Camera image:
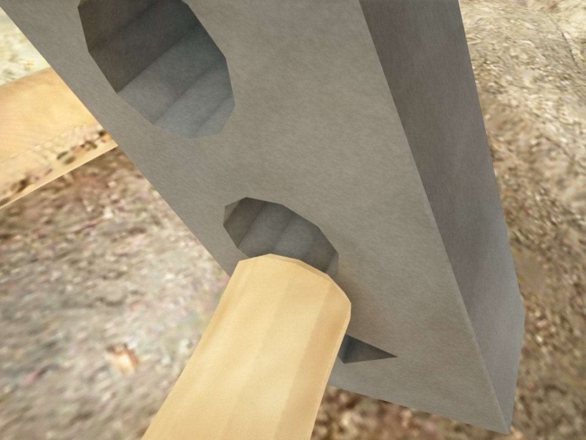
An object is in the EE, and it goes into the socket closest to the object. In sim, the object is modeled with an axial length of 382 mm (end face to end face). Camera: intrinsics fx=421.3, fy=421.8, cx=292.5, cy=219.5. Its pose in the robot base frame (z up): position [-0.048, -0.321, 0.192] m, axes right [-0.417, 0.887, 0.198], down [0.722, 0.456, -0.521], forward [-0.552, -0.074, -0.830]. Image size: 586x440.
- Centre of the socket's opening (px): [279, 244]
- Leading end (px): [296, 284]
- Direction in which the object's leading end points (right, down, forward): [0.36, -0.77, 0.53]
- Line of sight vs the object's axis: 66°
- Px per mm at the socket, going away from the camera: 1.9
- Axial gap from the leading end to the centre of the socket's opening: 6.1 mm
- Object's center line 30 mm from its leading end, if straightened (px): [241, 391]
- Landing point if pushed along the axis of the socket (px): [305, 266]
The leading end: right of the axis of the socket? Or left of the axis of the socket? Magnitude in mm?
Right, 9.0 mm
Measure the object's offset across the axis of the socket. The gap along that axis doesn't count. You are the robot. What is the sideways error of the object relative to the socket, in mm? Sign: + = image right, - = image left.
+9.0 mm
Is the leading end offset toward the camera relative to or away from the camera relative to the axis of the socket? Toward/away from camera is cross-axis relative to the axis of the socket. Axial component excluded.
Away
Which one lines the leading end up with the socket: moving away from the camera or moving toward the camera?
Toward
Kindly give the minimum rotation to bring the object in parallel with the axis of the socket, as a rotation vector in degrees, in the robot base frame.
[0, -2, -4]
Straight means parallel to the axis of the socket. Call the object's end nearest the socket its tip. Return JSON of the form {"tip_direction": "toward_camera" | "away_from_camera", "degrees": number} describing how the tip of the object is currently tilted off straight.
{"tip_direction": "toward_camera", "degrees": 2}
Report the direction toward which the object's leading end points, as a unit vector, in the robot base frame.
[-1.00, -0.07, 0.03]
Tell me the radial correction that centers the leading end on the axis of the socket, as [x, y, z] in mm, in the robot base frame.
[0.0, -8.9, 4.0]
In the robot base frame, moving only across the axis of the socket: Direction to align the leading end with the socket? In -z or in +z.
+z
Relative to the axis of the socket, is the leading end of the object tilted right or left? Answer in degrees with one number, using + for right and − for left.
-4
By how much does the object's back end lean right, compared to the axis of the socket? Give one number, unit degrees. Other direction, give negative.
4
